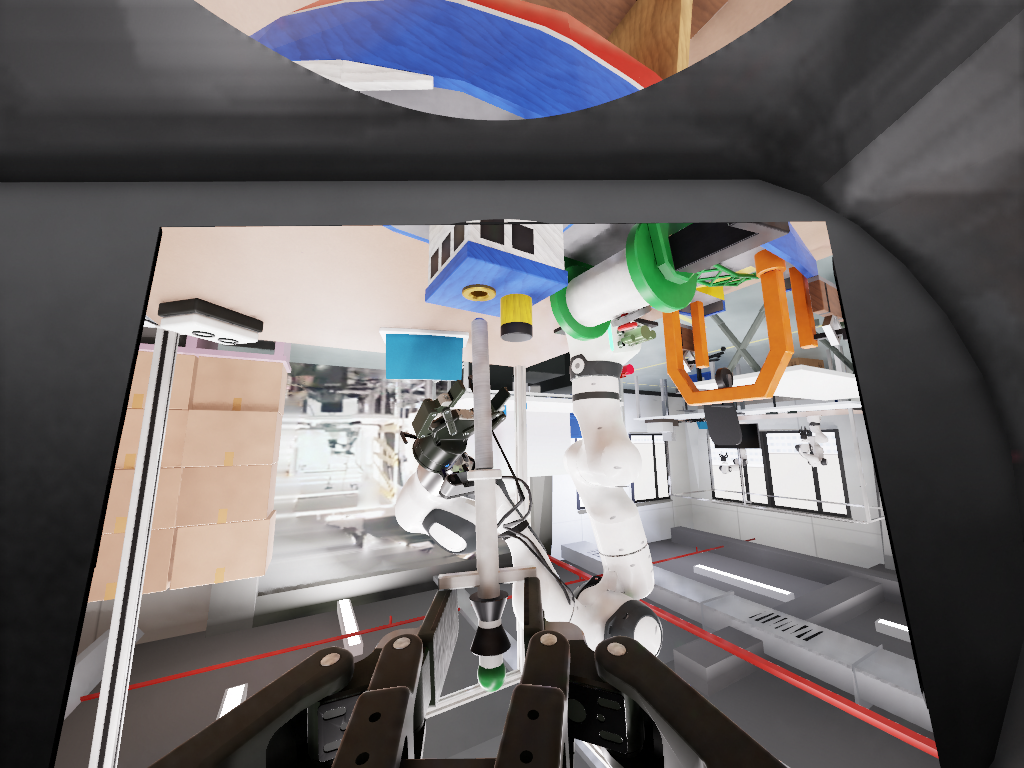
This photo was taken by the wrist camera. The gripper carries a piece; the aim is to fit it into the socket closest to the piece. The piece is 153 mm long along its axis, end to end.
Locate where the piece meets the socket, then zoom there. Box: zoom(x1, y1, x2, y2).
zoom(440, 260, 550, 370)
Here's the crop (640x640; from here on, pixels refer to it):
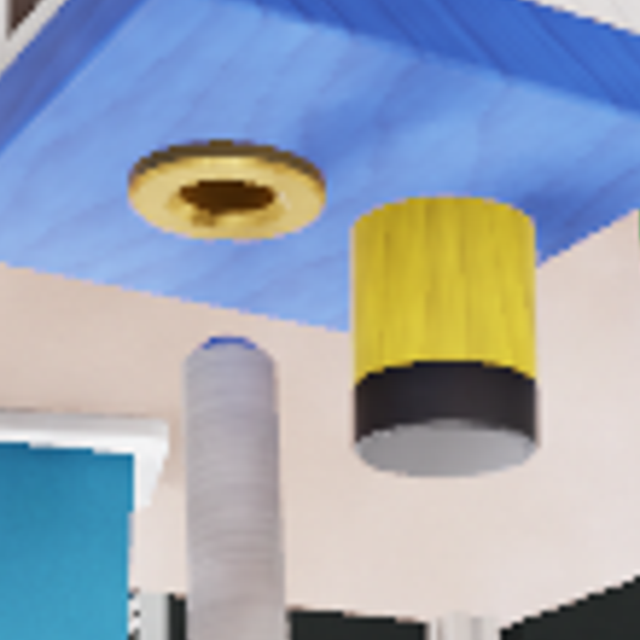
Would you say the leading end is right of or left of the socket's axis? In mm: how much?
0.1 mm right
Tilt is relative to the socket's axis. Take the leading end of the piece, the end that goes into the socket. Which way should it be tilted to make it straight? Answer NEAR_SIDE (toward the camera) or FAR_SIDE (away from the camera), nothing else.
NEAR_SIDE
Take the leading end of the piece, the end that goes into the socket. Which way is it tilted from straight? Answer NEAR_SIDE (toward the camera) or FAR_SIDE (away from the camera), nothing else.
FAR_SIDE
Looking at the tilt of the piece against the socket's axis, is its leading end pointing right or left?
left
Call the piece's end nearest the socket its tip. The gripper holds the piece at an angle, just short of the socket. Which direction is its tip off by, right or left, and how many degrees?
Left, 2 degrees
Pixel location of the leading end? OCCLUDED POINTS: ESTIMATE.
(228, 346)
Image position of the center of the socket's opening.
(227, 204)
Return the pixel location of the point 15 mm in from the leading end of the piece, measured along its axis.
(234, 513)
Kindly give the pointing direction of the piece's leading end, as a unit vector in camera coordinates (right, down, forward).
[-0.06, -0.96, 0.26]
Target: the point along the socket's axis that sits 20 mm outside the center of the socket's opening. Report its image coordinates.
(226, 428)
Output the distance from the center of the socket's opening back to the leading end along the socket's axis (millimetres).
13.3
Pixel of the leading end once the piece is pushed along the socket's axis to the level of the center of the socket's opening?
(229, 197)
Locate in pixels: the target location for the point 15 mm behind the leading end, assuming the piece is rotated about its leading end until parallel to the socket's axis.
(227, 519)
